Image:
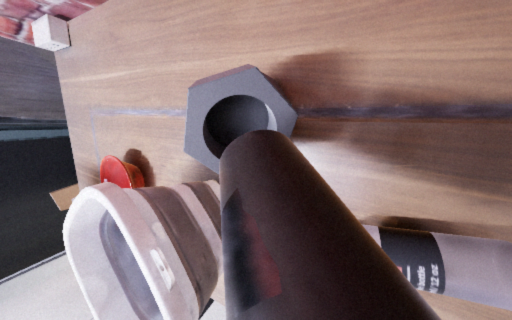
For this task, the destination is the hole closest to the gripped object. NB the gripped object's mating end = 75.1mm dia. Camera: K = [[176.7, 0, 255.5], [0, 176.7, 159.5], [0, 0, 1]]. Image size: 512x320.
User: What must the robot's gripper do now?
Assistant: Swing the gripped object's rear end 2.6° left and 10.4° toward the camera, pivoting on its leading end. Shift the gripped object 8 mm left and 18 mm toward the camera. Then push it straight in.
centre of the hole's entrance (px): [241, 133]
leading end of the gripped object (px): [257, 162]
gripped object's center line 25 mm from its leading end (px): [265, 181]
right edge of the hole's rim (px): [276, 123]
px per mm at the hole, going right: 1.0
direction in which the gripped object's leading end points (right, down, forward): [-0.24, -0.63, 0.74]
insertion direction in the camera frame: [-0.16, -0.50, 0.85]
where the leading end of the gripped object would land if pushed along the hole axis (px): [252, 145]
